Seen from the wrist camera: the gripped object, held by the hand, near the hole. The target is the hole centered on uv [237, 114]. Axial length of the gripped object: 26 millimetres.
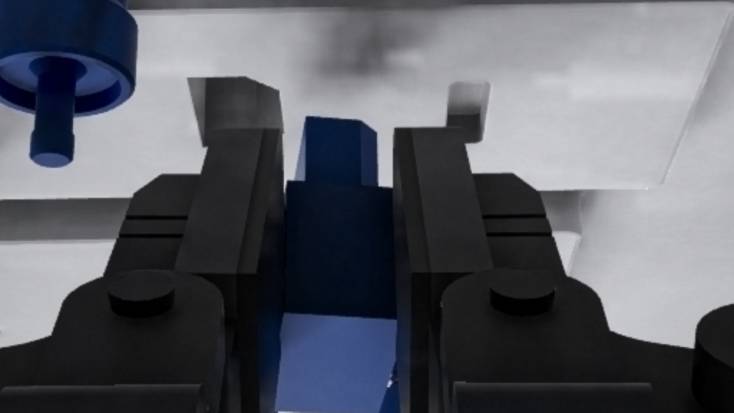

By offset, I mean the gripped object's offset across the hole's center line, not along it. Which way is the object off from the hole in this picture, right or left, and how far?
Right, 11.1 mm

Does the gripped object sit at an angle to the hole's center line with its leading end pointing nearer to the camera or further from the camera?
Further

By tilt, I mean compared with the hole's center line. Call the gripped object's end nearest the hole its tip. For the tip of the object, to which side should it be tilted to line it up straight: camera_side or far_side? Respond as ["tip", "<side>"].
["tip", "camera_side"]

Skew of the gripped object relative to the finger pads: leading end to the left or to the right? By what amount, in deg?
0 degrees

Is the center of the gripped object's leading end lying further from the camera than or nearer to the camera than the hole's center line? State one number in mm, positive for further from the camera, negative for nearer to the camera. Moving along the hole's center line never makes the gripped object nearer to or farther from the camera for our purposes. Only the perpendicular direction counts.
-6.2

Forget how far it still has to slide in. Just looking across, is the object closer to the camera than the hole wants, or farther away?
closer
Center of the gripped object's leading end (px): (333, 162)
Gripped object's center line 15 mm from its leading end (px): (333, 277)
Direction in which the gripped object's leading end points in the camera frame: [-0.02, -0.81, 0.59]
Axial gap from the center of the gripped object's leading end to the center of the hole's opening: 8.9 mm
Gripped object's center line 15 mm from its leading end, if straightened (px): (334, 289)
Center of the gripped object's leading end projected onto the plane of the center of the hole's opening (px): (332, 91)
